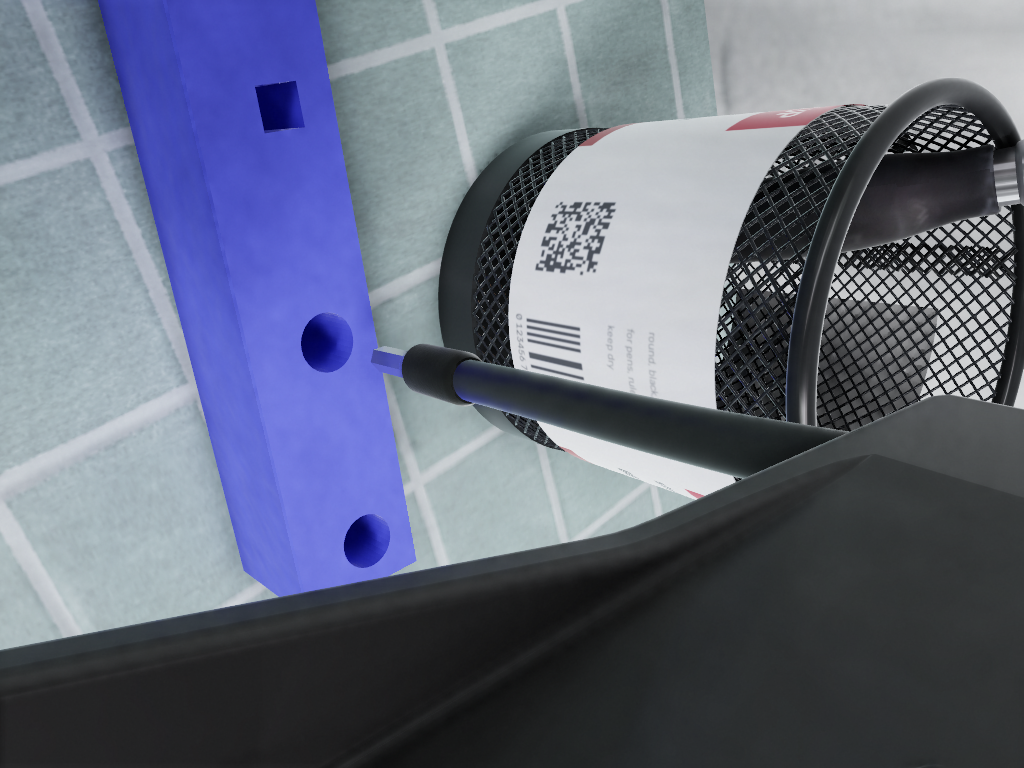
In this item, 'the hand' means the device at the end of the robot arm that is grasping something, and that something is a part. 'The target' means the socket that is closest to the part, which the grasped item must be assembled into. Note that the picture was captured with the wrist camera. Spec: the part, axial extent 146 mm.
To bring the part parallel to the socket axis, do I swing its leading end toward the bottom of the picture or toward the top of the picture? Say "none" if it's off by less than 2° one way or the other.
none
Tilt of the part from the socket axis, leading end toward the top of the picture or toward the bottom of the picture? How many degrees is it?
Down, 1°
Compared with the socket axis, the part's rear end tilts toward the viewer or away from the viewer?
Toward
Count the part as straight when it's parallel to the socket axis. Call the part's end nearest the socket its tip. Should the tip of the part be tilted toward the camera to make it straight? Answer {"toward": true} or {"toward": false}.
{"toward": true}
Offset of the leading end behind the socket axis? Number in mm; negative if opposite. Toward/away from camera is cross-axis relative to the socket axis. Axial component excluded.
5.1
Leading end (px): [380, 358]
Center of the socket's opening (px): [327, 342]
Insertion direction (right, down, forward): [-0.66, -0.17, 0.73]
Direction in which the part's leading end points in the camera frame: [-0.54, -0.12, 0.83]
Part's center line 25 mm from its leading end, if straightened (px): [471, 383]
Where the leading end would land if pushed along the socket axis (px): [351, 350]
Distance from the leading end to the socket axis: 5.1 mm
